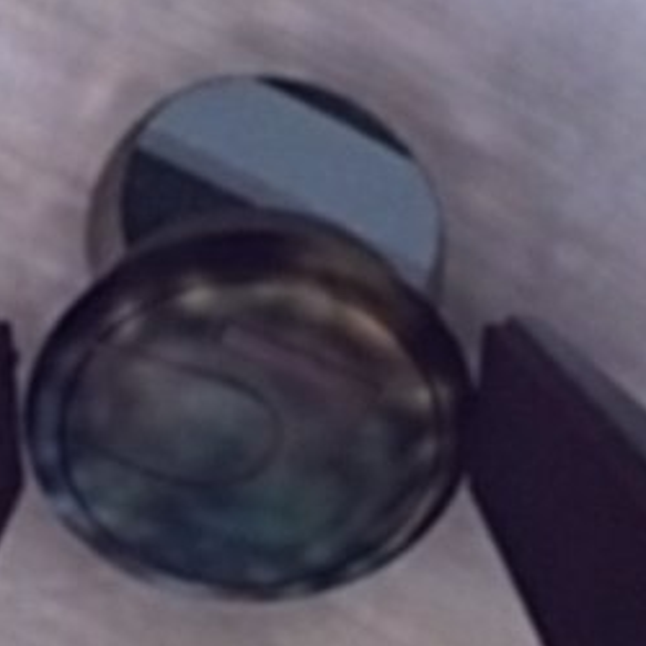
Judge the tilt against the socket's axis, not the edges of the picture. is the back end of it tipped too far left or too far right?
right
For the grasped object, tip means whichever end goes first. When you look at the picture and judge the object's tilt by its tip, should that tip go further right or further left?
The tip should go further right.
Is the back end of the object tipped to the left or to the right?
right
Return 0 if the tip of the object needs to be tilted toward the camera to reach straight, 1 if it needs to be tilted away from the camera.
1
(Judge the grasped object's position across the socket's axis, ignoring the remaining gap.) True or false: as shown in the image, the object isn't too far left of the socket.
True
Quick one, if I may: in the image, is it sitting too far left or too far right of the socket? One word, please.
right
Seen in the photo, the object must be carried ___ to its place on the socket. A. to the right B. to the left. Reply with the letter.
B
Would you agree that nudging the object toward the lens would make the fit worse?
No
